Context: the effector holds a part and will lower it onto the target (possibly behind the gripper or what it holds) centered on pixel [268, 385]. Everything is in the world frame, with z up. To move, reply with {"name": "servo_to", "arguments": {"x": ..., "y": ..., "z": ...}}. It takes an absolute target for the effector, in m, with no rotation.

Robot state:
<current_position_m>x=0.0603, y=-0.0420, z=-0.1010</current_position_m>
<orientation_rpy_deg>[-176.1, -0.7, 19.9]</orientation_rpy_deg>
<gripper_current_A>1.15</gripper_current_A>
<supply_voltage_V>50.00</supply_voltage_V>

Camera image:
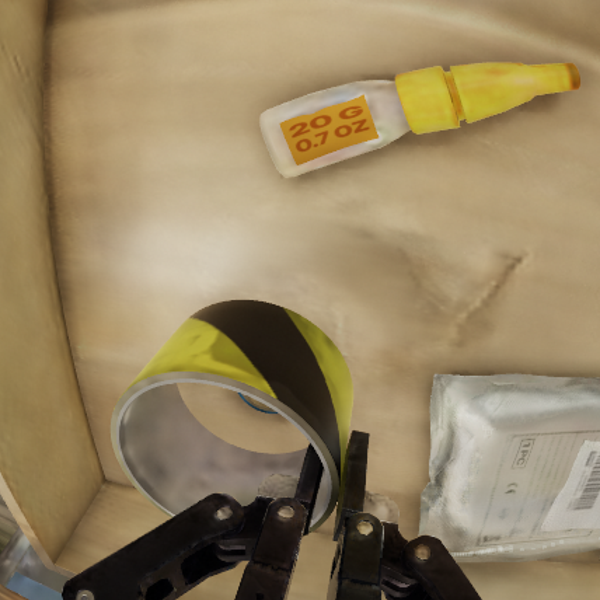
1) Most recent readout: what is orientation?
[-176.1, -0.7, 19.9]
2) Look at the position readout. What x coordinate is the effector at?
0.0603
